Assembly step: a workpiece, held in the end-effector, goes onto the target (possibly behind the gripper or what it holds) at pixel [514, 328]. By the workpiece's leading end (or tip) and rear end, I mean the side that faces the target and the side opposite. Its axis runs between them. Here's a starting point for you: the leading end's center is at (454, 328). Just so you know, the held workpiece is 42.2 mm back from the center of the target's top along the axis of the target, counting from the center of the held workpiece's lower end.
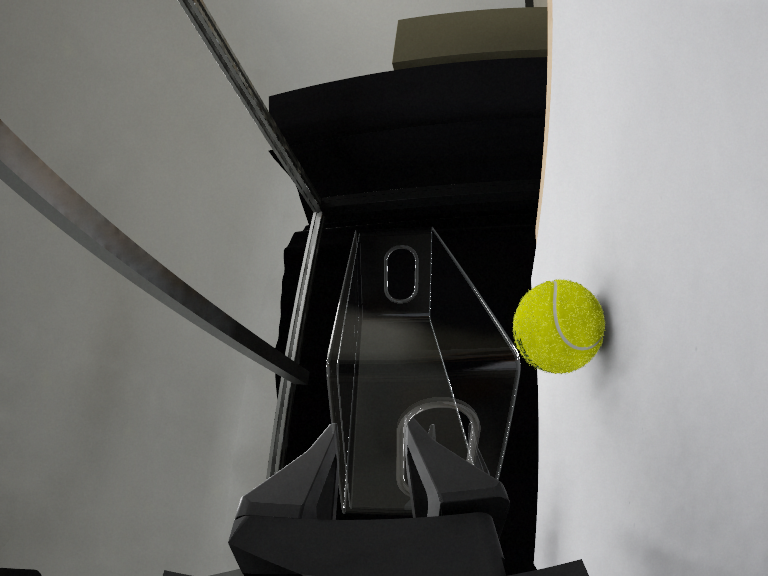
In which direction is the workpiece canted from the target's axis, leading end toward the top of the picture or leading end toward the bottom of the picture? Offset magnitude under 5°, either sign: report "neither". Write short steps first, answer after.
Leading end at (454, 328)
50 mm back along its center line: (383, 330)
If it were straight, that would be at (385, 329)
The difference has a component of 0.6 px toward the bottom of the picture
At about 1.41 px/mm, that's 0.6 / 1.41 = 0.4 mm
Its rear end leans asin(0.4 / 50) = 0° that way
Final answer: neither
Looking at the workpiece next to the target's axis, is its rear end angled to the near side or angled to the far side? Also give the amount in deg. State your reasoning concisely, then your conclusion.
If it were straight, the workpiece would be seen about 95° from end-on
It's seen about 79° from end-on
Its rear end leans 95 - 79 = 16° to the near side, so its leading end points to the far side
Final answer: 16° to the near side
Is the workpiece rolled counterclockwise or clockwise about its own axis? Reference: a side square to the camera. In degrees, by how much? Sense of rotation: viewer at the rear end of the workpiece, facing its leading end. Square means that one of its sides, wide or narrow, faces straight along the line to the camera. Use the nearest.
26° clockwise
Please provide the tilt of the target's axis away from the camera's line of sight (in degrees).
86
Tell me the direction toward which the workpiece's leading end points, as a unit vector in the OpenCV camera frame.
[1.00, -0.02, 0.02]
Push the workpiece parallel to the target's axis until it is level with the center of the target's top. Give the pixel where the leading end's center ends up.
(514, 326)
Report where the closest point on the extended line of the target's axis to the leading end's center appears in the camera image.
(455, 329)
